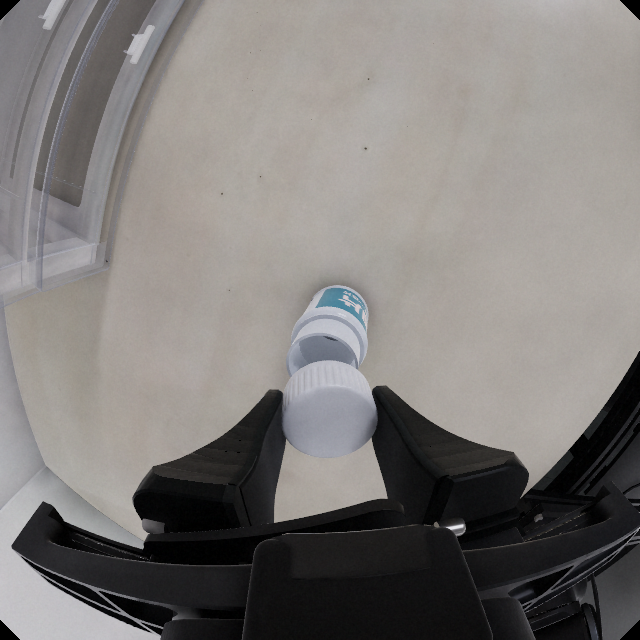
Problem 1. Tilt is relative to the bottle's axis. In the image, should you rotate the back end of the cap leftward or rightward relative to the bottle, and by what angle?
Leftward, 11°
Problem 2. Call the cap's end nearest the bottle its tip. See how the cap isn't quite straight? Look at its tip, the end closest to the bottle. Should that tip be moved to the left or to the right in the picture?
Right
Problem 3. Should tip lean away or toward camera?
toward
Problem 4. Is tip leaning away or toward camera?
away
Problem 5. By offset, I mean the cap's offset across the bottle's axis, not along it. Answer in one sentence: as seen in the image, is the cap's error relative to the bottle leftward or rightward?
Its error is rightward.
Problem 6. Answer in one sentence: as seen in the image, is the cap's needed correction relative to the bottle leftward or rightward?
Its needed correction is leftward.
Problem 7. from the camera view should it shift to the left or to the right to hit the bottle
to the left
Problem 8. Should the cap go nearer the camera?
Yes
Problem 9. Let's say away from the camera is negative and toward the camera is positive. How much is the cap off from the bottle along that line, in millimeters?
-9 mm
